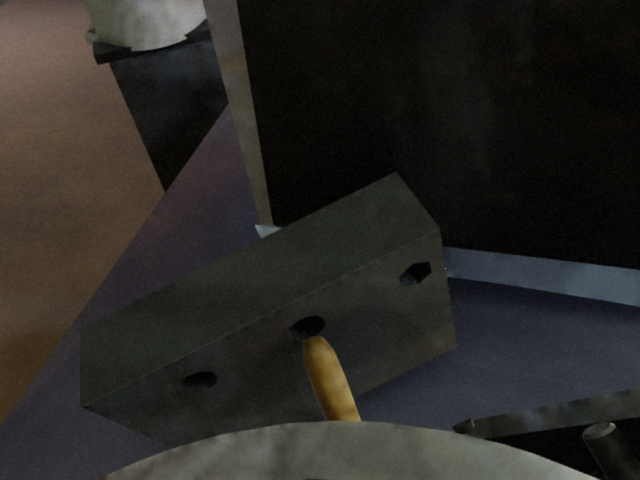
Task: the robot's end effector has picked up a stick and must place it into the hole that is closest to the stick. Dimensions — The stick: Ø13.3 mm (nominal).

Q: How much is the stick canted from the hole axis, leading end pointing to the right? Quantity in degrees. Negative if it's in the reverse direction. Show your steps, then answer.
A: Leading end at [311, 338]
30 mm back along its center line: [337, 405]
If it were straight, that would be at [338, 405]
The difference has a component of 0.9 px to the left
At about 2.72 px/mm, that's 0.9 / 2.72 = 0.3 mm
Its tail end leans asin(0.3 / 30) = 1° that way, so its leading end points to the right
=> +1

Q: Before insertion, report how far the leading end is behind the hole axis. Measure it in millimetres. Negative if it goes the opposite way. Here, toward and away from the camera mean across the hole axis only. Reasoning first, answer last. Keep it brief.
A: Leading end at [311, 338], hole at [306, 328]
Gap along the axis ≈ 3.7 mm
Pushed straight in, it lands at [309, 331]
Its miss has a component of 3.4 px away from the viewer
Scale that way ≈ 1.26 px/mm
Offset = 3.4 / 1.26 = 2.7 mm
=> +2.7

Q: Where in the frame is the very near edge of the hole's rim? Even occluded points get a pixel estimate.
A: [302, 318]

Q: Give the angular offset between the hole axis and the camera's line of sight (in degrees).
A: 59

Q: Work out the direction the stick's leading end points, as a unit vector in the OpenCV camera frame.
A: [-0.33, -0.68, 0.66]
